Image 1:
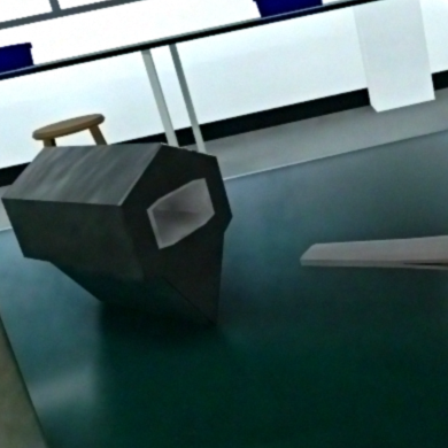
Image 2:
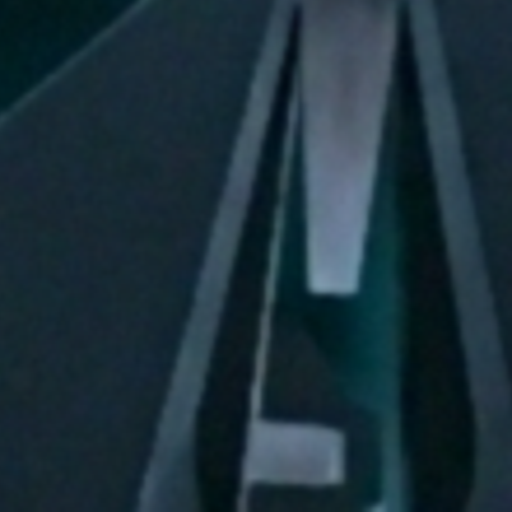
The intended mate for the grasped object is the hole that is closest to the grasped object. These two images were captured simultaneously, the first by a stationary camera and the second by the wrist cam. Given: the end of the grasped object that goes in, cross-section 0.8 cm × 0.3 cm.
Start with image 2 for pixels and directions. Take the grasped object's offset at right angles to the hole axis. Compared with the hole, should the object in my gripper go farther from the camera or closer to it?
It should go closer to the camera.
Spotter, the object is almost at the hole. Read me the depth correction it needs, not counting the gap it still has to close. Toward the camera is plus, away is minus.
+5 mm
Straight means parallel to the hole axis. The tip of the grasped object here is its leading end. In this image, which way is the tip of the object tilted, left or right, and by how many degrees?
Right, 3 degrees
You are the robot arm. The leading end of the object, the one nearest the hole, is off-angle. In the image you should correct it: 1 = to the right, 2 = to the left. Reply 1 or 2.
2
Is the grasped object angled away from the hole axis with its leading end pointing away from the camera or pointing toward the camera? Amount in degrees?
away, 5°
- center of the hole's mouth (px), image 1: (183, 211)
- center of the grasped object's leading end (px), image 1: (308, 254)
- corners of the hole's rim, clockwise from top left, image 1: (150, 206), (201, 179), (211, 216), (163, 247)
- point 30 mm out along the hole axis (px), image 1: (304, 219)
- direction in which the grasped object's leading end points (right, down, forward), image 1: [-0.85, 0.12, 0.51]
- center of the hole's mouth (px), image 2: (281, 452)
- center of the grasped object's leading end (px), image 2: (332, 288)
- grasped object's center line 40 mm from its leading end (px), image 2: (346, 63)
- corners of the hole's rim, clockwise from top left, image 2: (230, 421), (336, 430), (335, 482), (225, 473)
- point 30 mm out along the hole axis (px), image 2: (299, 324)
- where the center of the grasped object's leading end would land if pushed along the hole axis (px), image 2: (310, 427)
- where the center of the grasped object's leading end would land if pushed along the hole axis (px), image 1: (176, 240)
